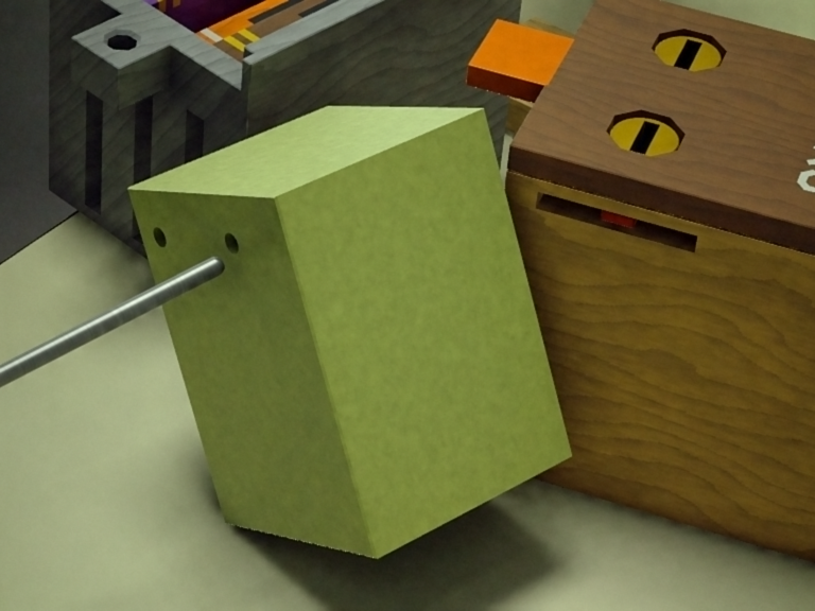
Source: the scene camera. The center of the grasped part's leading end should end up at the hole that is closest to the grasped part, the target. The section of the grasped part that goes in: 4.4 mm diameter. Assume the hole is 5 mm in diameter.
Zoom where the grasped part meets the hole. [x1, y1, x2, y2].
[90, 160, 280, 350]
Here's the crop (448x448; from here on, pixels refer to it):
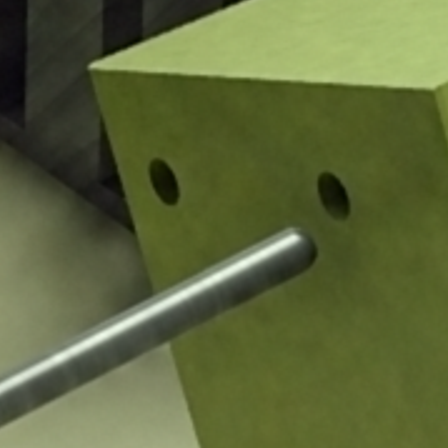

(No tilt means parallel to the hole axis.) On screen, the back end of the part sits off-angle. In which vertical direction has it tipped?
Down

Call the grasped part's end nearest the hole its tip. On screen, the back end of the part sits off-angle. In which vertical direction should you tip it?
Up

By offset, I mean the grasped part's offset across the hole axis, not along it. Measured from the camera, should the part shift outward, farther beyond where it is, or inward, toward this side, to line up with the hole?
Inward

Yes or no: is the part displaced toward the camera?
No

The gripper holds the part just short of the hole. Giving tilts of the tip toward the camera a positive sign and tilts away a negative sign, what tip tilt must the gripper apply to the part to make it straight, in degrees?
-9°

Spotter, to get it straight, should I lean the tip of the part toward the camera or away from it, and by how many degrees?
Away from the camera, 9°
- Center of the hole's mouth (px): (333, 196)
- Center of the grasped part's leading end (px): (313, 241)
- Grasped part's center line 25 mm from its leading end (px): (87, 357)
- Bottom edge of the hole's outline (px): (344, 221)
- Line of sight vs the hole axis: 60°
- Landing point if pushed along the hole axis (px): (336, 231)
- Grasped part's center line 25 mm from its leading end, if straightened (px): (96, 336)
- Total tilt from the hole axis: 10°
